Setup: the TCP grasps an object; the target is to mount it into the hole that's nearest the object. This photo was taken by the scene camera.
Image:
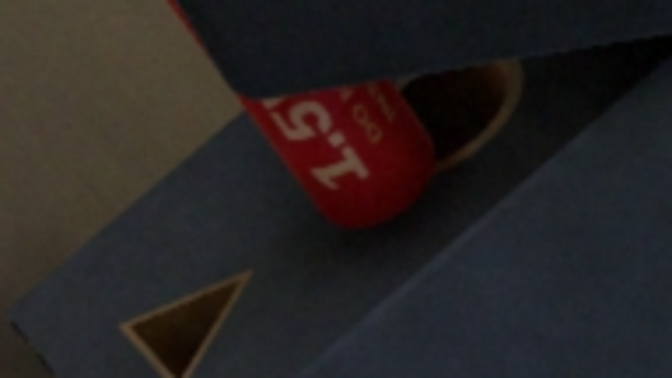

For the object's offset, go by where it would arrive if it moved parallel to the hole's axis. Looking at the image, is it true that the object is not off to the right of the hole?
Yes
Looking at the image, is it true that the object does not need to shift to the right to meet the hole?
No
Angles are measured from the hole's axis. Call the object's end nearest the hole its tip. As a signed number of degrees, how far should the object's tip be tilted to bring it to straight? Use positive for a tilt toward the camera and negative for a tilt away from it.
+6°
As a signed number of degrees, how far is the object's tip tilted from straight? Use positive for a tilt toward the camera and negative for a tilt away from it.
-6°
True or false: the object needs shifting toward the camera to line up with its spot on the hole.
False
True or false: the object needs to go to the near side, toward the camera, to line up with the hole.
False
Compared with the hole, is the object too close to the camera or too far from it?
Too close
